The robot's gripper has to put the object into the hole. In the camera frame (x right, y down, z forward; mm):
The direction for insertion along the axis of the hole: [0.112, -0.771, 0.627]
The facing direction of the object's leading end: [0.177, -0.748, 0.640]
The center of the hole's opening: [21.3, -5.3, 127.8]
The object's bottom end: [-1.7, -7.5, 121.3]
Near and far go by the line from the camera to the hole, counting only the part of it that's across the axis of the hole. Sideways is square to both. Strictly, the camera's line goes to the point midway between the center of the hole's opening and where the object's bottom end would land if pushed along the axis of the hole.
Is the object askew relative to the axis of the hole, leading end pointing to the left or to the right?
Right
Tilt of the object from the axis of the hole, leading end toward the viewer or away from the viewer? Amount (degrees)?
1.4 deg away
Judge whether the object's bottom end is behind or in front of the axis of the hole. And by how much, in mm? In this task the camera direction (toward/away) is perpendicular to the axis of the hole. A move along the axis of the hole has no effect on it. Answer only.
6.6 mm in front
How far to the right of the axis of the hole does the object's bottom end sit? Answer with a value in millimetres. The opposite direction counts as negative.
-22.5
